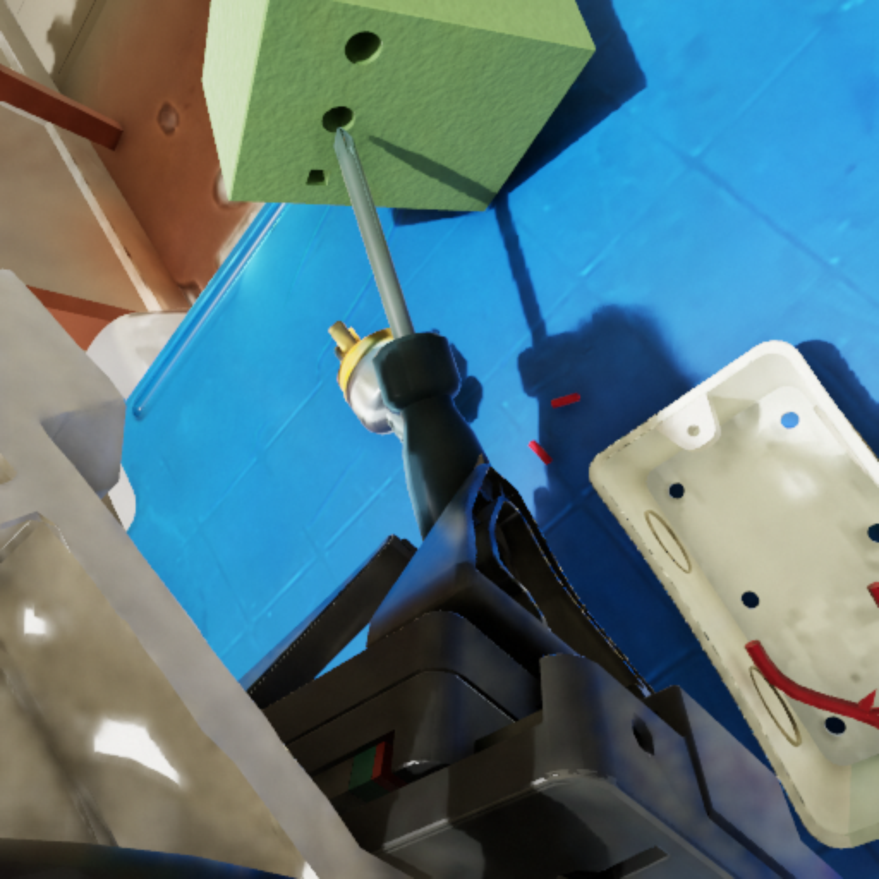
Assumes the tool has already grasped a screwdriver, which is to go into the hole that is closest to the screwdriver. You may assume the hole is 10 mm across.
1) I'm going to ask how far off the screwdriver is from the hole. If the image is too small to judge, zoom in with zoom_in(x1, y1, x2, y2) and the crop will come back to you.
zoom_in(240, 50, 420, 230)
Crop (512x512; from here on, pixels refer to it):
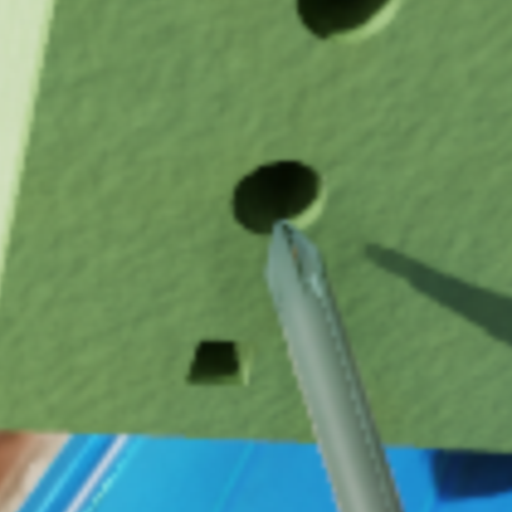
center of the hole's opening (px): [279, 199]
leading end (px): [281, 223]
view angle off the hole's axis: 48°
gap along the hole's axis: 2.7 mm
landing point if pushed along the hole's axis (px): [274, 201]
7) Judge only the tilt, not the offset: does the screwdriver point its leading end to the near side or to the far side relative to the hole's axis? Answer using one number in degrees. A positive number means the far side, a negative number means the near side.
-6
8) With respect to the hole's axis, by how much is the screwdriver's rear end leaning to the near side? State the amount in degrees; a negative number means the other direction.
-6
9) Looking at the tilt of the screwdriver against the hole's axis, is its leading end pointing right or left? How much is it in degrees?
left, 1°
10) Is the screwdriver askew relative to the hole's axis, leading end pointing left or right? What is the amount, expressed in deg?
left, 1°
